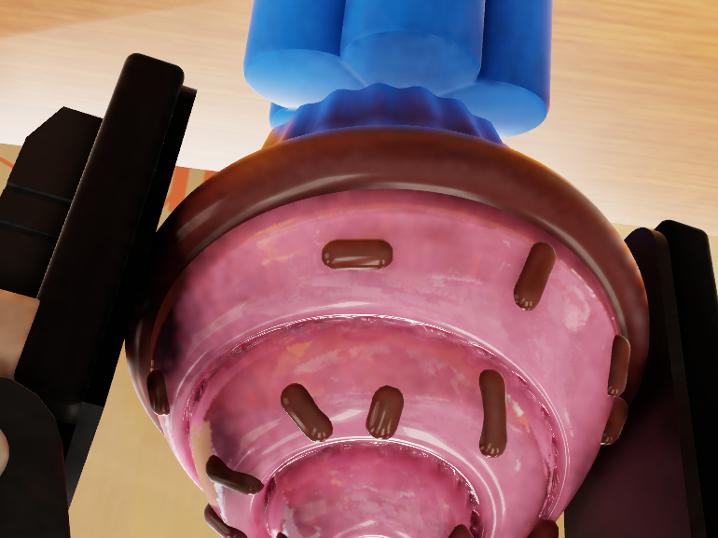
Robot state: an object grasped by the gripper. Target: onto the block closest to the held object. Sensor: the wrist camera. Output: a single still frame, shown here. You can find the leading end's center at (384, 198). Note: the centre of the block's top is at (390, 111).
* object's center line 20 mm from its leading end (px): (385, 311)
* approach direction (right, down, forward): [0.10, -0.92, 0.38]
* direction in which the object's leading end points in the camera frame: [0.01, -0.58, 0.82]
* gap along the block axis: 11.8 mm
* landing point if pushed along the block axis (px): (393, 111)
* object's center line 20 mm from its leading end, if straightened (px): (368, 361)
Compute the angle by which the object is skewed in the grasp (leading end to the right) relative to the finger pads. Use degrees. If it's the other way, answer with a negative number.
0
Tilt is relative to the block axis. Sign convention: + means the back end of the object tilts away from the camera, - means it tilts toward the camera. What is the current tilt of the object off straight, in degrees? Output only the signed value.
-32
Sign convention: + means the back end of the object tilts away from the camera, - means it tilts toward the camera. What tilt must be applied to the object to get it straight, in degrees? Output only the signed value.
+32
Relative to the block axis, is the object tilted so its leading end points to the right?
no
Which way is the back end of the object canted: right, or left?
It's canted right.
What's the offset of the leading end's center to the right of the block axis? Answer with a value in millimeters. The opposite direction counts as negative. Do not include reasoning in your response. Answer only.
0.3
